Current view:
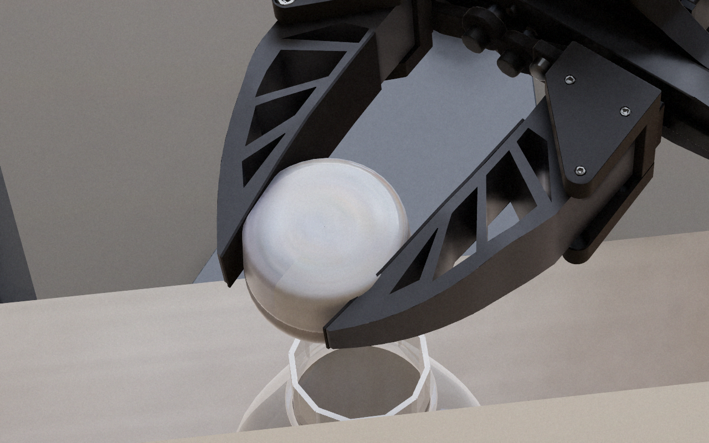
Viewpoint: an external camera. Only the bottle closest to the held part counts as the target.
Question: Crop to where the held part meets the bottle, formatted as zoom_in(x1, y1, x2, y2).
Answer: zoom_in(140, 73, 510, 443)
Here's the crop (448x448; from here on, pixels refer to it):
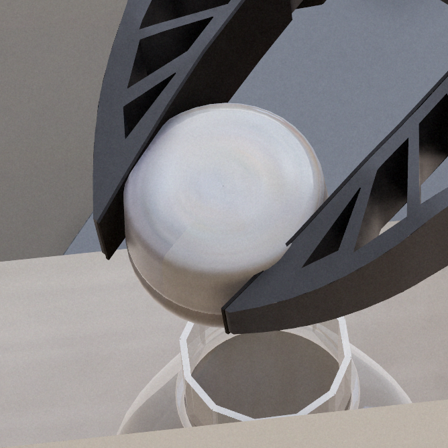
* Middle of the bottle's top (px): (265, 347)
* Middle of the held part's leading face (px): (230, 236)
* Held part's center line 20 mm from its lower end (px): (223, 187)
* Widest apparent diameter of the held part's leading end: 207 px
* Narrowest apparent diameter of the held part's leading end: 182 px
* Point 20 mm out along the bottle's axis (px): (264, 299)
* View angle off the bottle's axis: 28.6 degrees
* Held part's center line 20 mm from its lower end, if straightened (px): (227, 182)
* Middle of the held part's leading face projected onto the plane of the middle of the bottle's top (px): (233, 303)
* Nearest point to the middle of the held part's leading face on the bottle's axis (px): (263, 281)
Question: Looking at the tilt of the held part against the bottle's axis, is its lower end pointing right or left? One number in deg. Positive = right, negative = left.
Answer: 2.4
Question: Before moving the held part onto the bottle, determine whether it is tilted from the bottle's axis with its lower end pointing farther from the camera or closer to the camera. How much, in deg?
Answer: Farther, 3.0 degrees
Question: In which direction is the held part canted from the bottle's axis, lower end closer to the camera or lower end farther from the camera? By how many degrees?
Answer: Farther, 3.0 degrees
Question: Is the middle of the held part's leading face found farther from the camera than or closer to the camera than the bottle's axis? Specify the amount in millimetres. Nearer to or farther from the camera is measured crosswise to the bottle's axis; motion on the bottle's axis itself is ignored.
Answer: Farther, 10.7 mm
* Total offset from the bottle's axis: 12.4 mm
